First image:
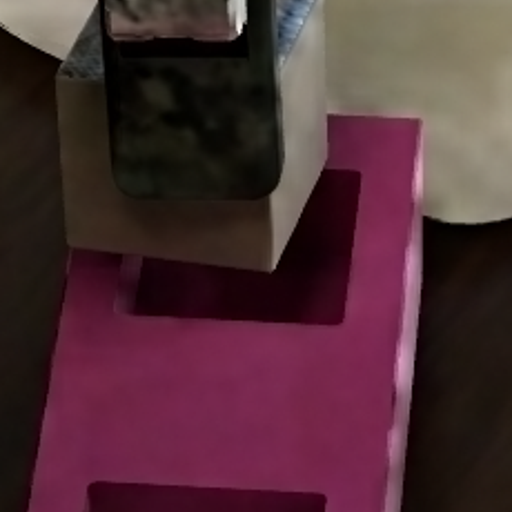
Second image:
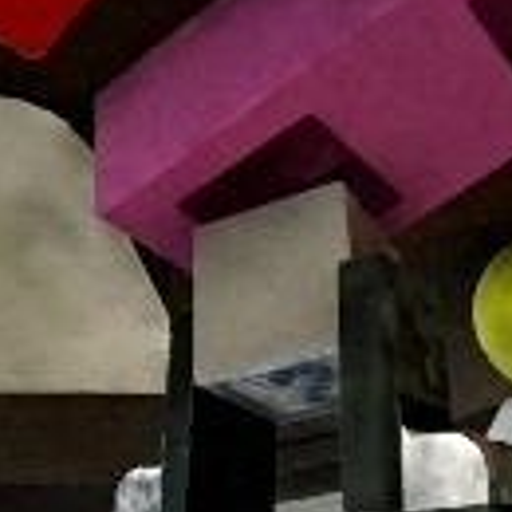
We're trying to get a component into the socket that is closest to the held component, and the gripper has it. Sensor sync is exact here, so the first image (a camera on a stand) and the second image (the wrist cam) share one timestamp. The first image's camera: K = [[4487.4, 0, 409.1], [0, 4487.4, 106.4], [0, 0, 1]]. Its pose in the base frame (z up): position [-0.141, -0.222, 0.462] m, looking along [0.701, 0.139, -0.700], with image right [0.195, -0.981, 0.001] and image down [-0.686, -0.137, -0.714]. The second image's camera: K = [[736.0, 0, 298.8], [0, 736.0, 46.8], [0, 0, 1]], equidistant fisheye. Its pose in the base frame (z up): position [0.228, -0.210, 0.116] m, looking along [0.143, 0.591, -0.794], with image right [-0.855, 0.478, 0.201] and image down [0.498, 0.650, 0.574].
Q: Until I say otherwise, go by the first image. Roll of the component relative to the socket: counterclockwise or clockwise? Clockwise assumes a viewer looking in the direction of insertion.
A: clockwise
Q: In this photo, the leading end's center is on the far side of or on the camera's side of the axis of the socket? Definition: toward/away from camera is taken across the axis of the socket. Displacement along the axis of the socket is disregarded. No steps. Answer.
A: far side
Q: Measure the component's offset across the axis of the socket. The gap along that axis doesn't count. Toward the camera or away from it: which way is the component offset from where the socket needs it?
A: Away
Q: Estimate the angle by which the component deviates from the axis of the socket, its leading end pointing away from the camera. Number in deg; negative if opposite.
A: -10
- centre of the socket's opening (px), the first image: [239, 241]
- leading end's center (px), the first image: [199, 203]
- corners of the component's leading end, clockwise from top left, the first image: [126, 134], [329, 158], [275, 276], [65, 250]
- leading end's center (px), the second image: [301, 241]
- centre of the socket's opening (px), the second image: [294, 203]
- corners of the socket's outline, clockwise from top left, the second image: [172, 205], [309, 110], [406, 199], [282, 277]
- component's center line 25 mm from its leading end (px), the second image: [316, 373]
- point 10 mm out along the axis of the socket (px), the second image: [306, 248]
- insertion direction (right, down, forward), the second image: [-0.20, -0.57, 0.79]
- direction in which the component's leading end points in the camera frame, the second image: [-0.09, -0.69, 0.72]
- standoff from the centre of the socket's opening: 3.1 mm
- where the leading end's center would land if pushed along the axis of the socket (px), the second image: [297, 228]
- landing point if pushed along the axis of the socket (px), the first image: [200, 220]
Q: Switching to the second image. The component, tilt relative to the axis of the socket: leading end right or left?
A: right
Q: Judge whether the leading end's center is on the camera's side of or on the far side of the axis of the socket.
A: far side
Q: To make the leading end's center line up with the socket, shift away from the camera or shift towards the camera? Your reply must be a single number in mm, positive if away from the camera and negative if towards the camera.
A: -6.6
